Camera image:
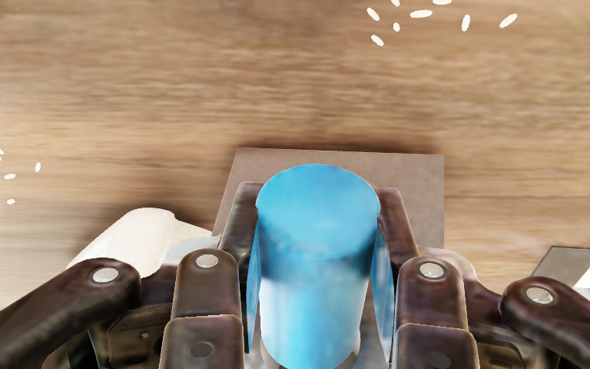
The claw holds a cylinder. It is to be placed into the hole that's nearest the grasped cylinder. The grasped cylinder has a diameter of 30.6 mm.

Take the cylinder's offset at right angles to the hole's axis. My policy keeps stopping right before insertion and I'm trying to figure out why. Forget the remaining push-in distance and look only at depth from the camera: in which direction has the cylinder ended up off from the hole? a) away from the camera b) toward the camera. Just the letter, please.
a

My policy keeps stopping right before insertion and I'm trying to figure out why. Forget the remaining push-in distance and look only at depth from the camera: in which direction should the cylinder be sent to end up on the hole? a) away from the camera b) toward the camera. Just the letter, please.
b

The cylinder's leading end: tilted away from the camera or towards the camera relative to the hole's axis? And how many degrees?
towards, 2.6°

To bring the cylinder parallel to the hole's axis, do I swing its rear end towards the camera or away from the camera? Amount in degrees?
towards, 2.6°

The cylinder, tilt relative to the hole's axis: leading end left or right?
left

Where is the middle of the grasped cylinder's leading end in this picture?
(309, 328)

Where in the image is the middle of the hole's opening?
(309, 339)

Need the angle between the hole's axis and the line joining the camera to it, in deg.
24.2°

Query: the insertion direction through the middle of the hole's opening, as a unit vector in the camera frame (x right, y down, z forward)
[0.12, 0.62, 0.77]

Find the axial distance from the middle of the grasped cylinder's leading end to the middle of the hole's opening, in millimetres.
3.6 mm

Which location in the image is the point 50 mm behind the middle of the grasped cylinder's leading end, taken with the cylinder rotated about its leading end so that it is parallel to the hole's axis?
(288, 243)

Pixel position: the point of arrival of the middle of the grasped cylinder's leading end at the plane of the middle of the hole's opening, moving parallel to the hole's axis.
(310, 333)

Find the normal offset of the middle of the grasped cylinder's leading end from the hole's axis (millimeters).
1.8 mm
